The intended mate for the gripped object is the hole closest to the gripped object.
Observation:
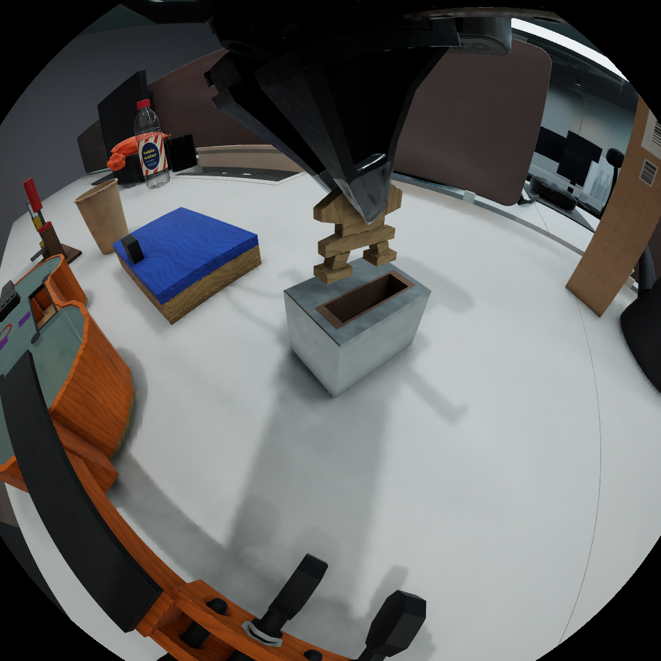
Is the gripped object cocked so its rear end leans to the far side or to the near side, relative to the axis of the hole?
Far side
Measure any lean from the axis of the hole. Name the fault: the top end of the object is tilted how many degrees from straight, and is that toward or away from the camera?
6 degrees away from the camera
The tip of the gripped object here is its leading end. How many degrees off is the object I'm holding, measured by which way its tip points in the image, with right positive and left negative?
2°
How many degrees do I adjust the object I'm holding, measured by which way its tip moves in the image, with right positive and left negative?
-2°
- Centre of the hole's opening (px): [369, 295]
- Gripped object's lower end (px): [357, 266]
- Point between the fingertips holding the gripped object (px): [366, 216]
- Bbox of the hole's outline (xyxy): [324, 273, 408, 323]
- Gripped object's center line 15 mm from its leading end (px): [359, 239]
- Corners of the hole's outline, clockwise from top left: [324, 305], [389, 273], [408, 286], [342, 323]
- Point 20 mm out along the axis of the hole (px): [374, 265]
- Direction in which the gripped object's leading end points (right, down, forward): [-0.01, 0.74, 0.67]
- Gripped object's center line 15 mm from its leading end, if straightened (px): [360, 240]
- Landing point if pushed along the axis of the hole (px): [354, 293]
